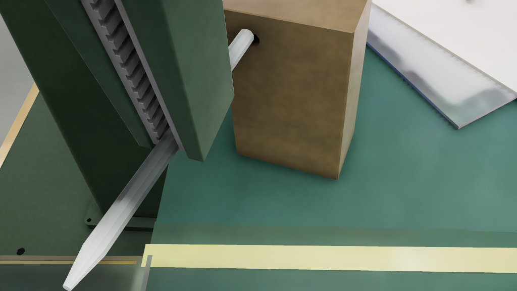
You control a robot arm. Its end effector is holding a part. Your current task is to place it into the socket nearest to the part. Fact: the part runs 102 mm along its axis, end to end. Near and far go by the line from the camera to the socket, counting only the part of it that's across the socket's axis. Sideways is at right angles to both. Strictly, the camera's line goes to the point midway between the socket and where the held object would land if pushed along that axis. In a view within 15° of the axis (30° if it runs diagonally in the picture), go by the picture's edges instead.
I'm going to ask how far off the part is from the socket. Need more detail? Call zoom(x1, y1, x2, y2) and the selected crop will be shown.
zoom(190, 0, 290, 100)
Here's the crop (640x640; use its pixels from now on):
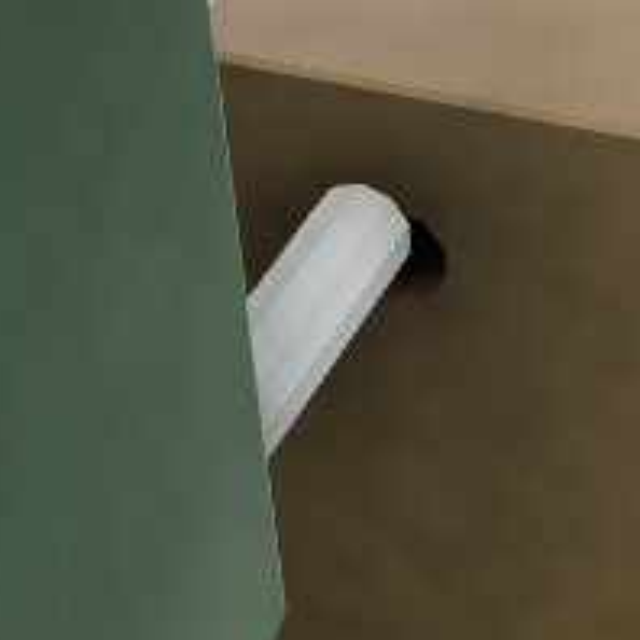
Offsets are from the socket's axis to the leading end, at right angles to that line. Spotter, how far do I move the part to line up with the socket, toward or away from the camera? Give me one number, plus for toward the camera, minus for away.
-4 mm
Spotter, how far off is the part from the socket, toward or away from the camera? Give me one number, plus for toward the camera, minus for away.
+4 mm
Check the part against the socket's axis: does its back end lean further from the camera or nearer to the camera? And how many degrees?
Nearer, 5 degrees
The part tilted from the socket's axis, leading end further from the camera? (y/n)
Yes
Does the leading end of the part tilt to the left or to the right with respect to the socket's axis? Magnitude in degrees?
Right, 2 degrees
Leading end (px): (369, 219)
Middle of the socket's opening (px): (392, 255)
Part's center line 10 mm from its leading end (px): (297, 320)
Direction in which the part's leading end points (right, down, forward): [0.35, -0.66, 0.67]
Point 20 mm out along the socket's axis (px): (249, 491)
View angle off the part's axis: 39 degrees
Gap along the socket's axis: 3 mm
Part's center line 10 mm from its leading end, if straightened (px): (298, 336)
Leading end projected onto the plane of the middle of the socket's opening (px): (387, 191)
